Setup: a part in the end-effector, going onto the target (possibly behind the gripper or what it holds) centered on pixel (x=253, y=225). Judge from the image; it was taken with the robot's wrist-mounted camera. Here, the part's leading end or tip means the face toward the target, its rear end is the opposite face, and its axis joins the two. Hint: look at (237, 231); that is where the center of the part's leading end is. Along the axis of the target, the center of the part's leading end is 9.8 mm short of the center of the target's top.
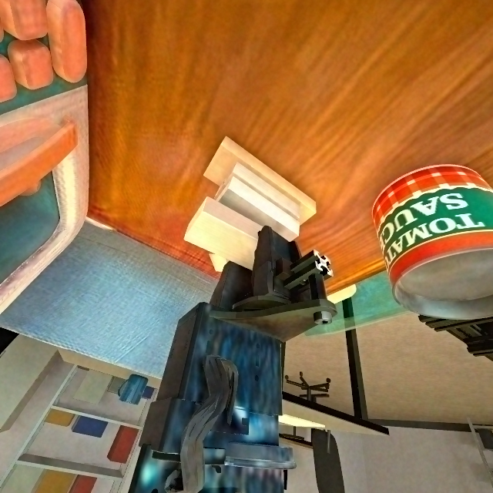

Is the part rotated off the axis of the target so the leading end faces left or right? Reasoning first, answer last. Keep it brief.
Leading end at (237, 231)
10 mm back along its center line: (235, 241)
If it were straight, that would be at (234, 241)
The difference has a component of 1.7 px right
At about 1.5 px/mm, that's 1.7 / 1.5 = 1.1 mm
Its rear end leans asin(1.1 / 10) = 6° that way, so its leading end points left
Answer: Left

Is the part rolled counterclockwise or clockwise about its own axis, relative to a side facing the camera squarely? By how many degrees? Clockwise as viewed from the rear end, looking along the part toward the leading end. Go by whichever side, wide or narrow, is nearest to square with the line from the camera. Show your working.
Across its leading end, its midline runs from (197, 210) to (271, 249)
Square to the camera, that would run from (193, 225) to (280, 237)
So it's rolled about 26° clockwise
Answer: Clockwise, 26°

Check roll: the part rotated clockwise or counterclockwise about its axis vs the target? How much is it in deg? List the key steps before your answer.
Across its leading end, its midline runs from (197, 210) to (271, 249)
Matched to the target, that would run from (197, 210) to (271, 249)
So it's rolled about 0°
Answer: 0°
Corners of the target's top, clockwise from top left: (228, 187), (299, 235), (273, 254), (208, 214)
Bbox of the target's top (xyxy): [208, 187, 299, 254]
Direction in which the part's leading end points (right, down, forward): [0.07, -0.75, 0.66]
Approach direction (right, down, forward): [0.19, -0.73, 0.65]
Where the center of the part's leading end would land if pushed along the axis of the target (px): (240, 222)
